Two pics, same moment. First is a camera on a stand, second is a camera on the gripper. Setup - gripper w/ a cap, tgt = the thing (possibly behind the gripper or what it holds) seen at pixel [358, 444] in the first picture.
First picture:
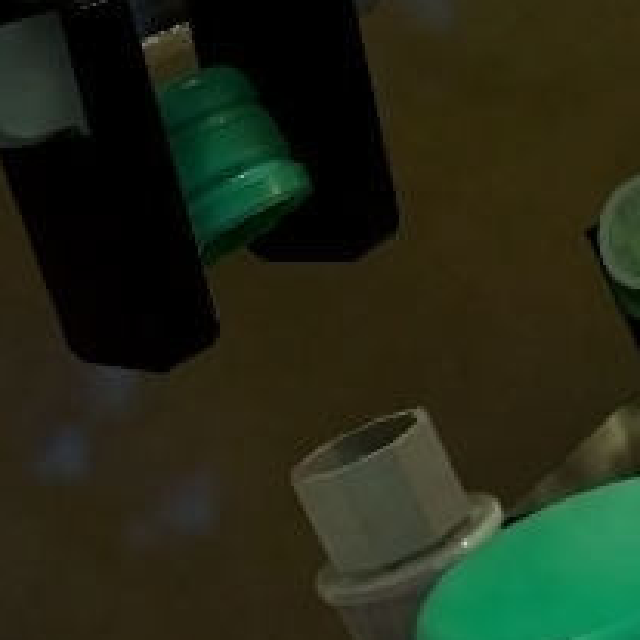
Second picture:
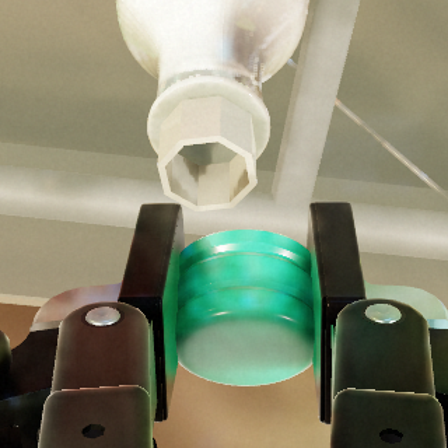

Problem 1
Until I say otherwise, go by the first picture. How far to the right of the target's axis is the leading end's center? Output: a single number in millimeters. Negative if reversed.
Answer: -4.2
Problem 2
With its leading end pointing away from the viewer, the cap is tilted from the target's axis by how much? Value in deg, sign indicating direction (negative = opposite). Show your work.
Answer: If it were straight, the cap would be seen about 89° from end-on
It's seen about 97° from end-on
Its back end leans 97 - 89 = 8° away from the viewer, so its leading end points toward the viewer
Answer: -8
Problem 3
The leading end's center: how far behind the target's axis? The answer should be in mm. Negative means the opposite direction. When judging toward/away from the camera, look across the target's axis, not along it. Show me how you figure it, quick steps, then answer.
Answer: The first picture: leading end at (222, 246), target at (358, 444)
The second picture: leading end at (245, 271), target at (207, 175)
Let g be the gap along the axis, d the offset away from the first picture's camera, and s the offset to the right in the first picture
s ≈ -4.2 mm
In the first picture it looks 28.0 mm out along the axis: 0.98 g + 0.21 d = 28.0
In the second picture it looks 7.2 mm across the axis (right is positive): -0.54 d - 0.84 s = 7.2
Solving: g = 30.0 mm, d = -6.8 mm
Answer: -6.8
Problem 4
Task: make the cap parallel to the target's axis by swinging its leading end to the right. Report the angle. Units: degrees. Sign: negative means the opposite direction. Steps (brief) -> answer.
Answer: Leading end at (222, 246)
10 mm back along its center line: (176, 172)
If it were straight, that would be at (182, 167)
The difference has a component of 7.8 px to the left
At about 8.62 px/mm, that's 7.8 / 8.62 = 0.9 mm
Its back end leans asin(0.9 / 10) = 5° that way, so its leading end points to the right
Answer: -5
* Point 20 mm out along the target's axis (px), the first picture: (289, 303)
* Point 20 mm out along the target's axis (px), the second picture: (205, 244)
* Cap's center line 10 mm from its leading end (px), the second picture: (245, 319)
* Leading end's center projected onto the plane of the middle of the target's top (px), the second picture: (243, 162)
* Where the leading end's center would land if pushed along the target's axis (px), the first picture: (333, 469)
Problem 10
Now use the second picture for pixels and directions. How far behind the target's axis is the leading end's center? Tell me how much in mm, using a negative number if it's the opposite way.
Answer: -3.3
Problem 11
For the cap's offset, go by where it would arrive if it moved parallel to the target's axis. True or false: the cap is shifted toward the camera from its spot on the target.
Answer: True
